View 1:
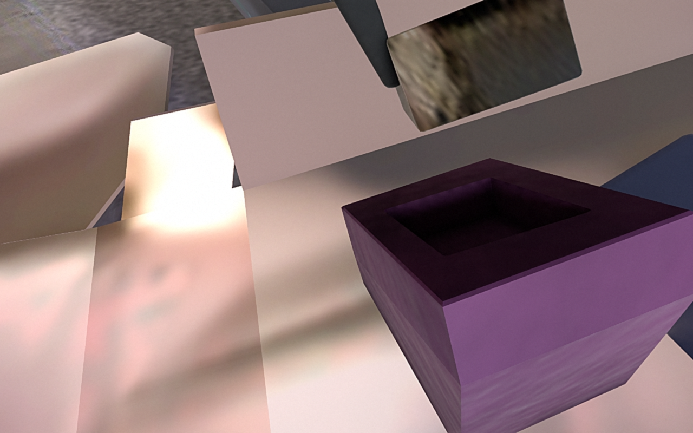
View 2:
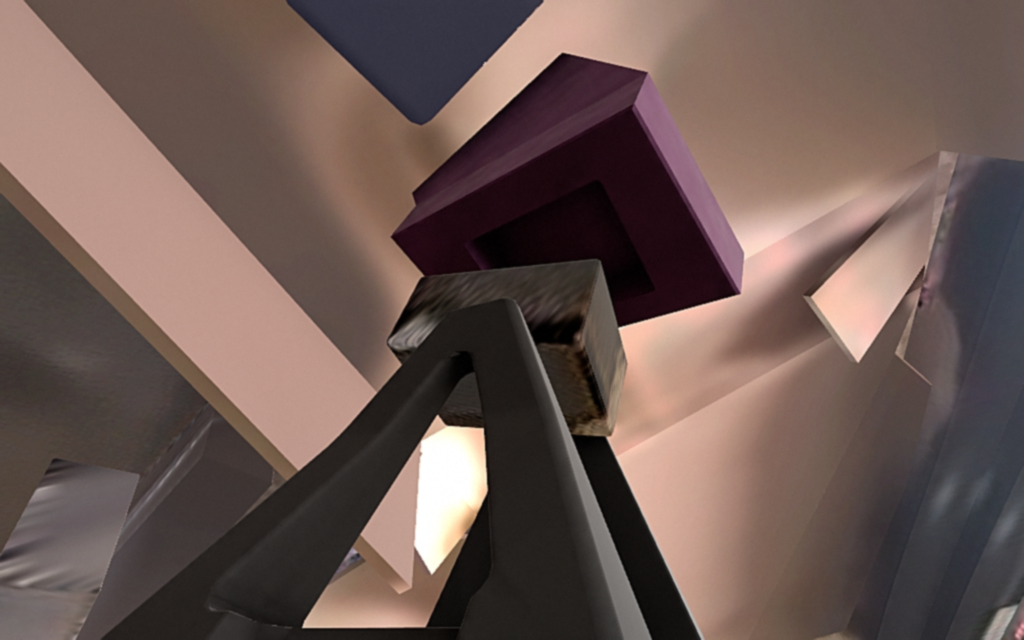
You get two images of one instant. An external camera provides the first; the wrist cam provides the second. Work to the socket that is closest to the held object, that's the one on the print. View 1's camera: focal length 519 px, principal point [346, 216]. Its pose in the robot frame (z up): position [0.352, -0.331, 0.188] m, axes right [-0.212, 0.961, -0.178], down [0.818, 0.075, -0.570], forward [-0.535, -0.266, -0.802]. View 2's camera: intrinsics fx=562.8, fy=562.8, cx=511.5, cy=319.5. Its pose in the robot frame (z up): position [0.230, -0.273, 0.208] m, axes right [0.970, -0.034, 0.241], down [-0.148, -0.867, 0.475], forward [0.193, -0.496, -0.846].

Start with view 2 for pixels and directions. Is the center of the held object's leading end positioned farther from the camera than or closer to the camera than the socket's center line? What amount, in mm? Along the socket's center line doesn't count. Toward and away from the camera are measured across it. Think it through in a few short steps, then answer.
View 2: leading end at [525, 317], socket at [556, 265]
View 1: leading end at [477, 98], socket at [472, 210]
Let g be the gap along the axis, d the offset away from view 2's camera, and s the offset to the right in view 2
s ≈ -1.5 mm
In view 2 it looks 13.5 mm out along the axis: 0.66 g + 0.75 d + 0.01 s = 13.5
In view 1 it looks 25.4 mm out along the axis: 0.94 g + 0.17 d - 0.29 s = 25.4
Solving: g = 27.7 mm, d = -6.4 mm
Final answer: 6.4 mm closer

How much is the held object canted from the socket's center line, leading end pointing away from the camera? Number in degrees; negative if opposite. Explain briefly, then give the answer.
Leading end at [525, 317]
10 mm back along its center line: [512, 352]
If it were straight, that would be at [511, 349]
The difference has a component of 2.5 px farther from the camera
At about 2.94 px/mm, that's 2.5 / 2.94 = 0.9 mm
Its back end leans asin(0.9 / 10) = 5° that way, so its leading end points closer to the camera
Final answer: -5

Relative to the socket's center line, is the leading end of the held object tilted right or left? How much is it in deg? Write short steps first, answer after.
Leading end at [525, 317]
10 mm back along its center line: [512, 352]
If it were straight, that would be at [511, 349]
The difference has a component of 2.3 px right
At about 4.66 px/mm, that's 2.3 / 4.66 = 0.5 mm
Its back end leans asin(0.5 / 10) = 3° that way, so its leading end points left
Final answer: 3° left

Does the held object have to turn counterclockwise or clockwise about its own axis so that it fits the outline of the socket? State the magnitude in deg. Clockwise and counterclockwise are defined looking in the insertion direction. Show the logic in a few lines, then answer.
Across its leading end, its midline runs from [444, 321] to [622, 313]
Matched to the socket, that would run from [458, 337] to [610, 293]
So it's rolled about 16° clockwise
Final answer: 16° counterclockwise
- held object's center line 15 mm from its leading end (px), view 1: [458, 35]
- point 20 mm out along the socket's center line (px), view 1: [457, 134]
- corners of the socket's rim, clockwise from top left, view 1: [382, 210], [487, 175], [592, 209], [450, 260]
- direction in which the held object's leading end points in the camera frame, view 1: [0.35, 0.90, 0.27]
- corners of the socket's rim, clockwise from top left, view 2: [456, 245], [597, 178], [666, 287], [525, 330]
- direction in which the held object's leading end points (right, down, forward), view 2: [0.30, -0.74, 0.60]
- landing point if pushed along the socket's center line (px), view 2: [558, 246]
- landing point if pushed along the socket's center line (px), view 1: [497, 207]
